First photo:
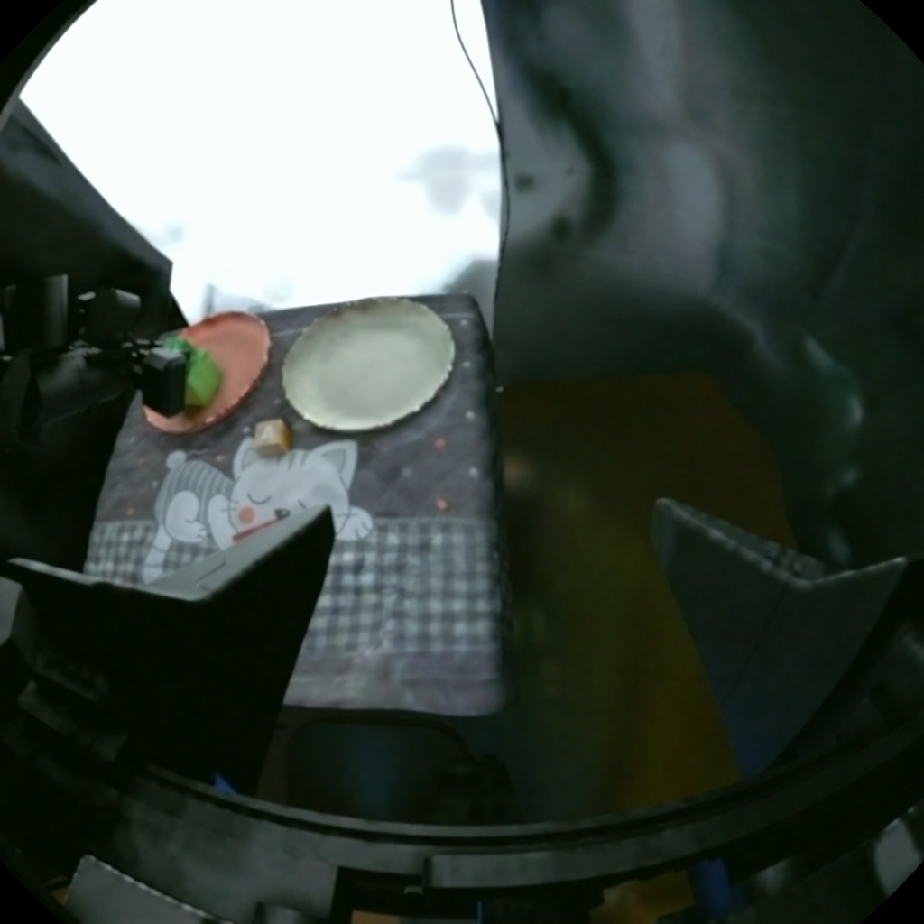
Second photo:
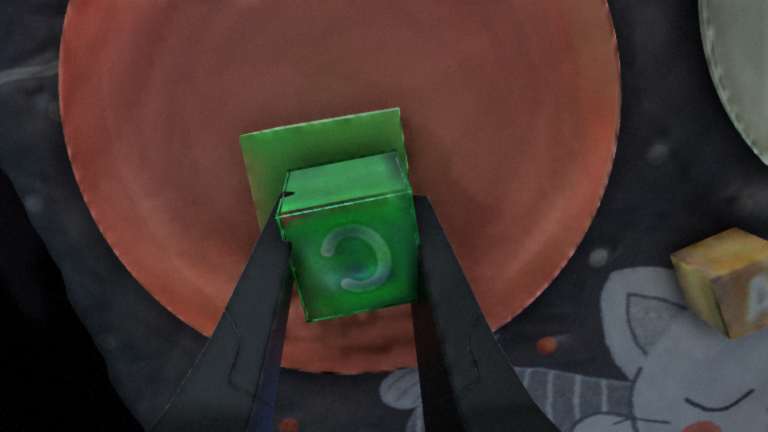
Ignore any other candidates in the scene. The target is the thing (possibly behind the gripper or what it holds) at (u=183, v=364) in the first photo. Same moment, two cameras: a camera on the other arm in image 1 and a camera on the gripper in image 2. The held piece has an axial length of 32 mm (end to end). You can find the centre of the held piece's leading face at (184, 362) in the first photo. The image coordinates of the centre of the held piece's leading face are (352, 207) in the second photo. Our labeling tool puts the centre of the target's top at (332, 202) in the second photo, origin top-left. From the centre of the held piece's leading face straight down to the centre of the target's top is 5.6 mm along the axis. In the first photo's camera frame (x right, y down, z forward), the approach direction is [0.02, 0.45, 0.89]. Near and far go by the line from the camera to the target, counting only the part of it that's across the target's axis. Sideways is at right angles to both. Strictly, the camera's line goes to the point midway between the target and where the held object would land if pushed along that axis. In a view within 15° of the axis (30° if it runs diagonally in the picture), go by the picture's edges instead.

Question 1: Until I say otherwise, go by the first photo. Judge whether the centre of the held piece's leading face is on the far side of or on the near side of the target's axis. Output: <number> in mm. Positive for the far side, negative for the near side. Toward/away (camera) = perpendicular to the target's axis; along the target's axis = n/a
-6.1
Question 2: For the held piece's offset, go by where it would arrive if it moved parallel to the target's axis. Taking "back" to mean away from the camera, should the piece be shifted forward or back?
back
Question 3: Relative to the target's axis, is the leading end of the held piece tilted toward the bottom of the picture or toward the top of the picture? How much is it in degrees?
6° up
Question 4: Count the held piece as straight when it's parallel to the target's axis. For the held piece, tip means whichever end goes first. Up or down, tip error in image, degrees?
Up 6°
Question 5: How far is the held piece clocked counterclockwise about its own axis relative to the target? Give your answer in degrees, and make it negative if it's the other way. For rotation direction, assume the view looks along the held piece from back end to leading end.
1
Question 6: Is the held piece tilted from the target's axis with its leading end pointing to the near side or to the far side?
Far side
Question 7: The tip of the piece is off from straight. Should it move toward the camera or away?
toward
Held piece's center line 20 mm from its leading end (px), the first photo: (175, 354)
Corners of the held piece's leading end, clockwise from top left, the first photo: (179, 350), (198, 351), (189, 374), (170, 373)
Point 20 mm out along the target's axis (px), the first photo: (175, 354)
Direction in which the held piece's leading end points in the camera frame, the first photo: [-0.03, 0.28, 0.96]
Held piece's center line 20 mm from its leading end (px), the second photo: (354, 237)
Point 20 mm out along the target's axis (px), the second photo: (324, 219)
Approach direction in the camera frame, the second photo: [0.02, -0.26, 0.97]
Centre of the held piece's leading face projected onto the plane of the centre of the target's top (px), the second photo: (353, 202)
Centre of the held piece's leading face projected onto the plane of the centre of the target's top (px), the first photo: (186, 365)
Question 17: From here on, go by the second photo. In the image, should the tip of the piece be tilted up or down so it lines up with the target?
down
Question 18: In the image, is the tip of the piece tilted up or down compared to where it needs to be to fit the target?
up
